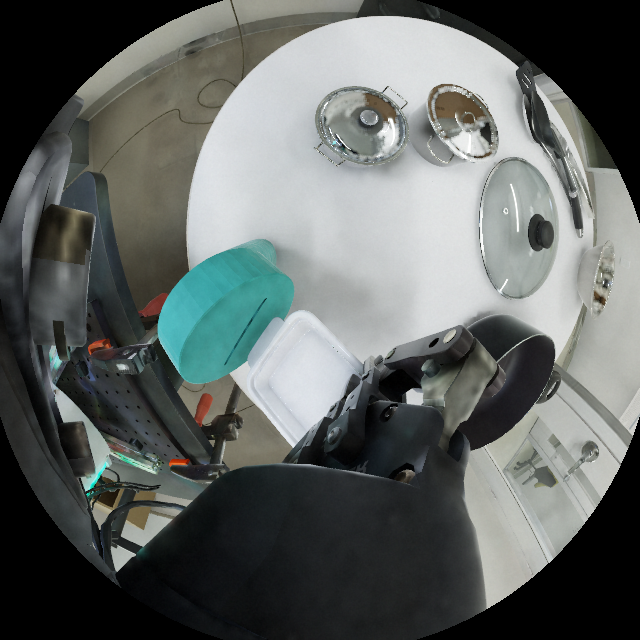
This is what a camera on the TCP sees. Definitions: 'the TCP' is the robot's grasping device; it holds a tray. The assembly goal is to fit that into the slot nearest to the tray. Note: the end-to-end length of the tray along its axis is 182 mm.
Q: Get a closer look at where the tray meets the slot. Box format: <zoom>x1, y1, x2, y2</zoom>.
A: <zoom>160, 250, 330, 420</zoom>
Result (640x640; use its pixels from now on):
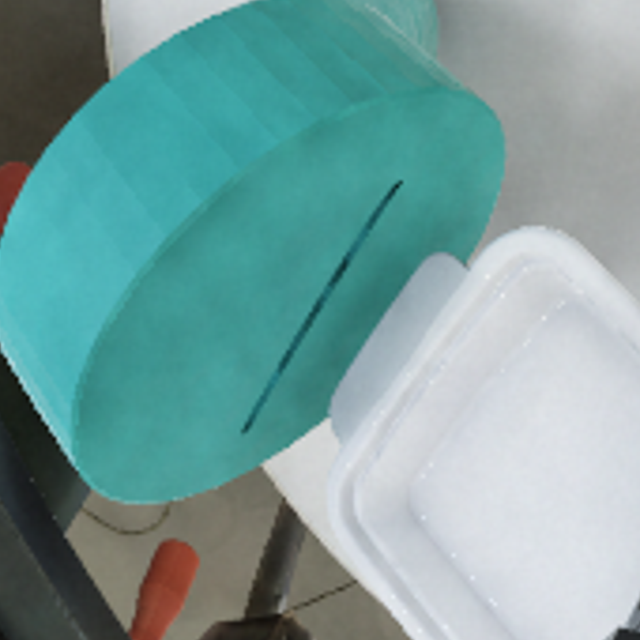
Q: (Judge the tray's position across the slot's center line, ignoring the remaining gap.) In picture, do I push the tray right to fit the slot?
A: No
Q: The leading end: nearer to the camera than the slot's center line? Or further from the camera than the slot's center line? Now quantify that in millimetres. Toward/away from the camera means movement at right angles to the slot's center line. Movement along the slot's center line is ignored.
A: further, 16 mm
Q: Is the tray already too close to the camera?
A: No
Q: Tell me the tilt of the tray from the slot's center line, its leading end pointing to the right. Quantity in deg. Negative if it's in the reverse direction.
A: 5
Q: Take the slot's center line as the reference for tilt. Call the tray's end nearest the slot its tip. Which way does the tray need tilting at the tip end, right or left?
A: Left
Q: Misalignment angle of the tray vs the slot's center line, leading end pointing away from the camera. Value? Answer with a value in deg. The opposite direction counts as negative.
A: 7
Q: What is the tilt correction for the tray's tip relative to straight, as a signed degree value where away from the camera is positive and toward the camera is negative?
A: -7°
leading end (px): (375, 328)
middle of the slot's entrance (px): (310, 319)
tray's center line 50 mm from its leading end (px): (507, 488)
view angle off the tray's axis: 63 deg
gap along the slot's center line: 6 mm
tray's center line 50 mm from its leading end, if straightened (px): (524, 479)
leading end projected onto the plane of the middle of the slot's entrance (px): (359, 311)
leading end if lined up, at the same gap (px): (326, 338)
